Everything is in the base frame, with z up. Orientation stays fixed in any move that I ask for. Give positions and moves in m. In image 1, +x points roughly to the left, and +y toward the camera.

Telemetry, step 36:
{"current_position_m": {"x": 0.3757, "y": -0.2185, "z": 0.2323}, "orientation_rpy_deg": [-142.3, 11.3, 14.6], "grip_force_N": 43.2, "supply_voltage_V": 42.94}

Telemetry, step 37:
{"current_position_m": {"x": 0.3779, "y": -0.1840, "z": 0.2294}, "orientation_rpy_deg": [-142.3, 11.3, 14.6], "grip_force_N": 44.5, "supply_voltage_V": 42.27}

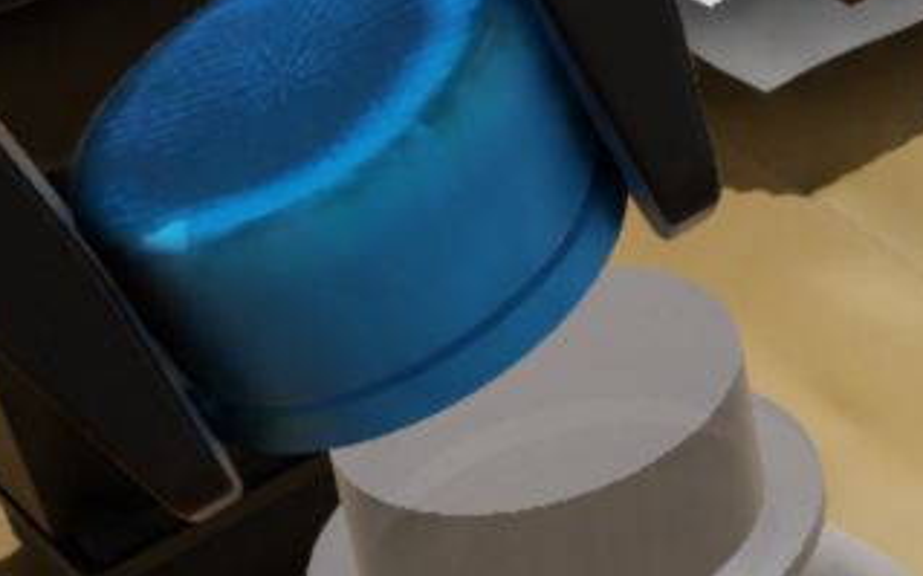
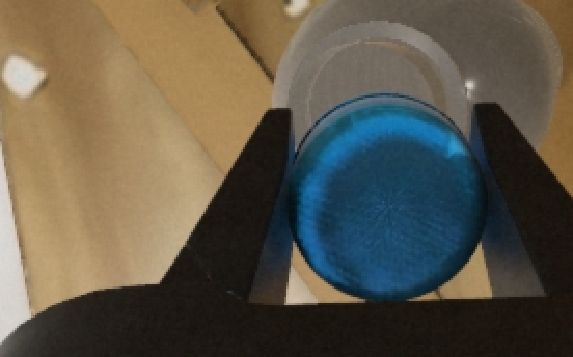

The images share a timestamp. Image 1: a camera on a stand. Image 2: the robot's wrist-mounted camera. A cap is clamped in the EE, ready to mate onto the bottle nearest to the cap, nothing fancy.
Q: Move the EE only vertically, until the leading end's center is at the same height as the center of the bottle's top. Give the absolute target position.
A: {"x": 0.3779, "y": -0.1840, "z": 0.2253}
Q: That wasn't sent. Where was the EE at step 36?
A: {"x": 0.3757, "y": -0.2185, "z": 0.2323}
